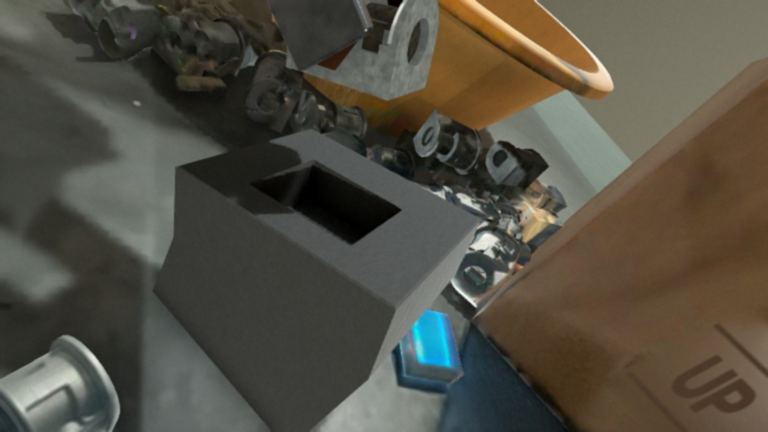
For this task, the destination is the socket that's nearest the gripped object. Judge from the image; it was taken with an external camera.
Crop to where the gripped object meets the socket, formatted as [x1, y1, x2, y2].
[150, 0, 490, 340]
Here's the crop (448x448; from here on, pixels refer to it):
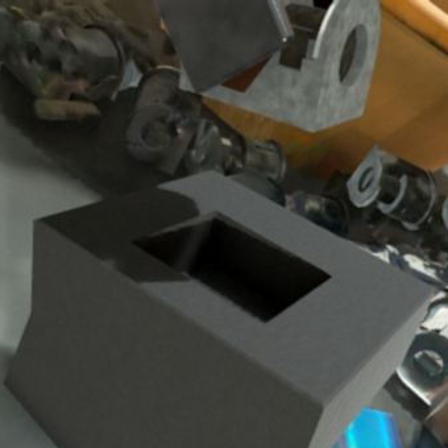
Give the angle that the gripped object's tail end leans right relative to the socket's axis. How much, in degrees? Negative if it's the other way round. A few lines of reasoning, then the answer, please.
Leading end at (274, 102)
20 mm back along its center line: (287, 15)
If it were straight, that would be at (295, 17)
The difference has a component of 8.2 px left
At about 4.39 px/mm, that's 8.2 / 4.39 = 1.9 mm
Its tail end leans asin(1.9 / 20) = 5° that way, so its leading end points right
Final answer: -5
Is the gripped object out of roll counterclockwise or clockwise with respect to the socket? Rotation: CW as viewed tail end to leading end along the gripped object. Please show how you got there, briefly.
Across its leading end, its midline runs from (214, 83) to (339, 123)
Matched to the socket, that would run from (216, 83) to (338, 123)
So it's rolled about 3° counterclockwise
Final answer: counterclockwise
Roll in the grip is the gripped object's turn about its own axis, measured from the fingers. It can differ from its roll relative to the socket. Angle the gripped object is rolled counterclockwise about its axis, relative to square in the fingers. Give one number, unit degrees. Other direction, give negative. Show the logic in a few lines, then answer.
Across its leading end, its midline runs from (214, 83) to (339, 123)
Square in the fingers, that would run from (216, 83) to (338, 123)
So it's rolled about 2° counterclockwise
Final answer: 2
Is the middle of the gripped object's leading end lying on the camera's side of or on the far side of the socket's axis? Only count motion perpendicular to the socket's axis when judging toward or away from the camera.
far side
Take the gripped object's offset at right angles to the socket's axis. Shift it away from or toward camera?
Toward
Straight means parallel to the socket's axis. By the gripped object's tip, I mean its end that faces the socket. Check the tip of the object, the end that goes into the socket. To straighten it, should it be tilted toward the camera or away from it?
Away from it
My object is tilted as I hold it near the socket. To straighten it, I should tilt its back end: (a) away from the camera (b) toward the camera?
b
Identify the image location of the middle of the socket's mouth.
(236, 259)
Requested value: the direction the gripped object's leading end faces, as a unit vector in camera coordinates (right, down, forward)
[-0.18, 0.85, 0.50]
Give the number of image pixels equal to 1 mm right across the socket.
4.0
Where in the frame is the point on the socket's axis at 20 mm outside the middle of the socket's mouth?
(253, 188)
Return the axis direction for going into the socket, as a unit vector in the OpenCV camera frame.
[-0.27, 0.81, 0.51]
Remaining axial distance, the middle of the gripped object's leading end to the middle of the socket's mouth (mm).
35.6 mm
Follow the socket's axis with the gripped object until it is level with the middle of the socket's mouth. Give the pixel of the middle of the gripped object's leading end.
(244, 226)
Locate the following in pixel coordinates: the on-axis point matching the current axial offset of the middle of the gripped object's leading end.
(269, 124)
